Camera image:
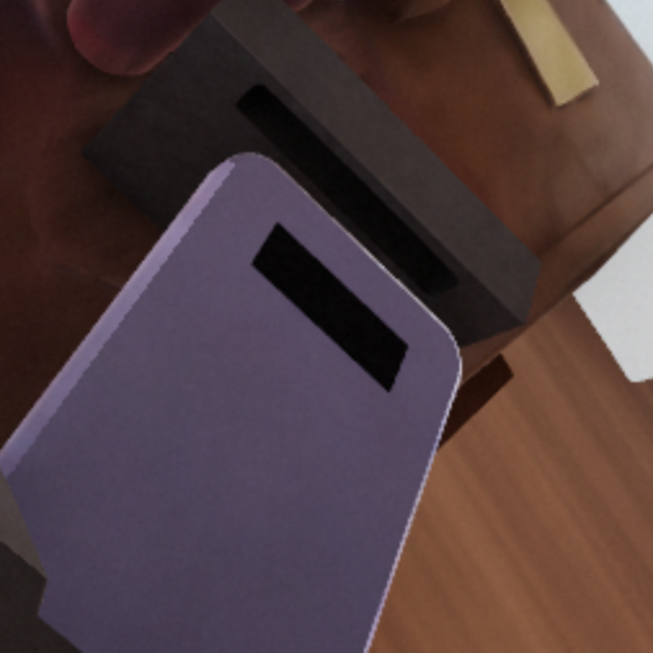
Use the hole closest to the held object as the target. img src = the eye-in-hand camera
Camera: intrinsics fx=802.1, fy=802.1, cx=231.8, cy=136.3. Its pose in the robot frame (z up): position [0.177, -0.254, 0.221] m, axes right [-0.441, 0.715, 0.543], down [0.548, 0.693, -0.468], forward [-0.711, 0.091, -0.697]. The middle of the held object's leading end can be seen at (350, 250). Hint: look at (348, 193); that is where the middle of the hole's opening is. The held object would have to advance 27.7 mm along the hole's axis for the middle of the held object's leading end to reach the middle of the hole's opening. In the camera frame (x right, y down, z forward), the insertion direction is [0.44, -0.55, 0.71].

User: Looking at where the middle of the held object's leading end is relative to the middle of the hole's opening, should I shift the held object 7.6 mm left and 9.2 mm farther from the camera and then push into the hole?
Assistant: No. Swing the held object's rear end 4.8 deg closer to the camera, pivoting on its leading end. Then make that move, and push it straight in.
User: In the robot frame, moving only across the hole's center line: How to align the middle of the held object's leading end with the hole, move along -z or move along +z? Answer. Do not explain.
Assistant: -z
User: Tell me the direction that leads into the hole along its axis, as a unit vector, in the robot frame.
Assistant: [-1.00, 0.00, 0.00]
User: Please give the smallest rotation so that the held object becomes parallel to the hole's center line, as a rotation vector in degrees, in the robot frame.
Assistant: [0, -4, -2]
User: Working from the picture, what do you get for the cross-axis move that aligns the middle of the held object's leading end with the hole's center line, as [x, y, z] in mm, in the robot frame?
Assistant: [0.0, -3.6, -11.4]
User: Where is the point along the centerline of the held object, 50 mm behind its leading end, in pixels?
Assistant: (263, 416)
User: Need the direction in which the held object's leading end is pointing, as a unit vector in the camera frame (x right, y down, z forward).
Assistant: [0.46, -0.60, 0.65]
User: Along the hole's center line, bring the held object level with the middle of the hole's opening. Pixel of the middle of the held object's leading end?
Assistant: (384, 184)
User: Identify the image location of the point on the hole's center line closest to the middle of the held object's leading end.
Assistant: (312, 256)
